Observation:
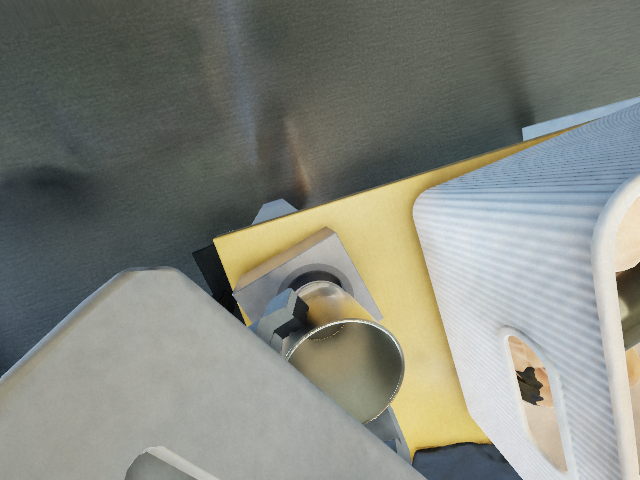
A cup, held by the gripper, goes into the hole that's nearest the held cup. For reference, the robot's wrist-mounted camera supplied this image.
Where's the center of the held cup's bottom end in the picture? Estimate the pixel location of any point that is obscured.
[318, 309]

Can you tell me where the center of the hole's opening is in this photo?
[315, 301]

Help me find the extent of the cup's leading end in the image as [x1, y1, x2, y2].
[286, 280, 348, 338]

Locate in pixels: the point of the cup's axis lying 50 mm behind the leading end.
[334, 351]

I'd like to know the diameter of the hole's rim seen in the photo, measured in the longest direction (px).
66 px

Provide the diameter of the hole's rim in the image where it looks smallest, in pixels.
60 px

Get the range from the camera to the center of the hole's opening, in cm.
21.3 cm

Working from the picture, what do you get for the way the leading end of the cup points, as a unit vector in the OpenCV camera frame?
[-0.18, -0.21, 0.96]

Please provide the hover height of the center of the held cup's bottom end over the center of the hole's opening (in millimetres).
13.6 mm

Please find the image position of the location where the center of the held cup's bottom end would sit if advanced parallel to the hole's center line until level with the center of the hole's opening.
[315, 302]

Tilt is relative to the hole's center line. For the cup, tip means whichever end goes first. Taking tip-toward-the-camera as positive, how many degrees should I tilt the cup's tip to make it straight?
-3 degrees

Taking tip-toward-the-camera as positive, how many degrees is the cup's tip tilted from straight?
3 degrees

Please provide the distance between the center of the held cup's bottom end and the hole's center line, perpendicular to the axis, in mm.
0.5 mm
